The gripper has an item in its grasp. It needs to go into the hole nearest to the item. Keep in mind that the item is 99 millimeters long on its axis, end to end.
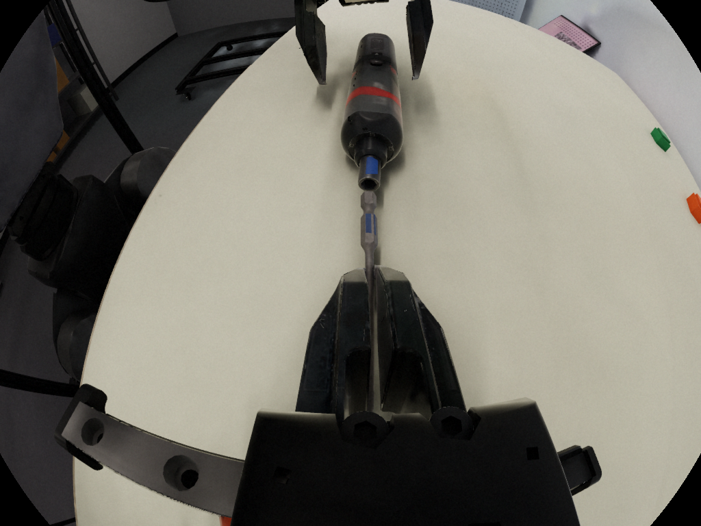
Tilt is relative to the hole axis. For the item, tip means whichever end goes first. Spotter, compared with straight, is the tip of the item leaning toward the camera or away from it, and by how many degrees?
Toward the camera, 3°
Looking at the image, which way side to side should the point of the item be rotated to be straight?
Right
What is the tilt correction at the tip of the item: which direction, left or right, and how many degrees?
Right, 4°
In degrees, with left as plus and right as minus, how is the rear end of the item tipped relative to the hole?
-4°
